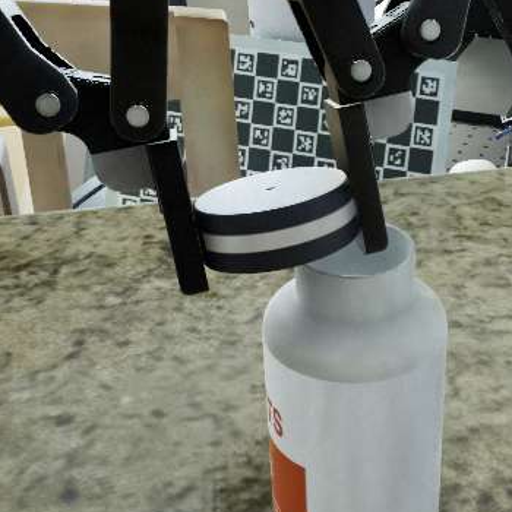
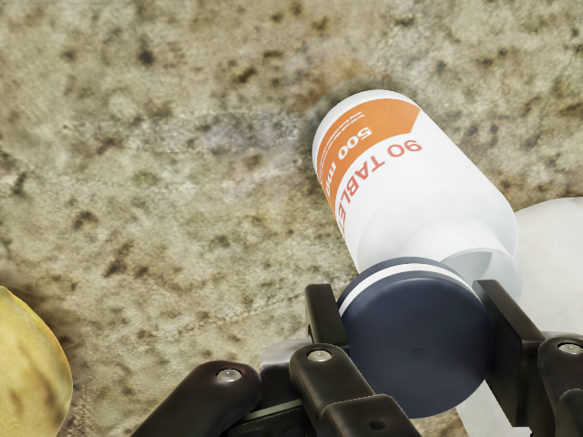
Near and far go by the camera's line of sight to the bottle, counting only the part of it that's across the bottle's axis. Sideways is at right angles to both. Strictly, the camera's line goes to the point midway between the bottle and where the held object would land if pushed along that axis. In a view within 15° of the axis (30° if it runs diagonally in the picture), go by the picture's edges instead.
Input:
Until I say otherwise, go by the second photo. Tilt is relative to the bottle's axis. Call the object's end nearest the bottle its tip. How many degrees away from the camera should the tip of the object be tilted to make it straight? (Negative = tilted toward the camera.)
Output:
-14°
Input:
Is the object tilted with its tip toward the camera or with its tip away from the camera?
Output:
It's tilted 14° with its tip away from the camera.
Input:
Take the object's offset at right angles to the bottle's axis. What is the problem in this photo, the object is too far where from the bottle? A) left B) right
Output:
A
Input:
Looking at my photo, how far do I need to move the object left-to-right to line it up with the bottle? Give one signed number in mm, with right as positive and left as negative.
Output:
+18.7 mm
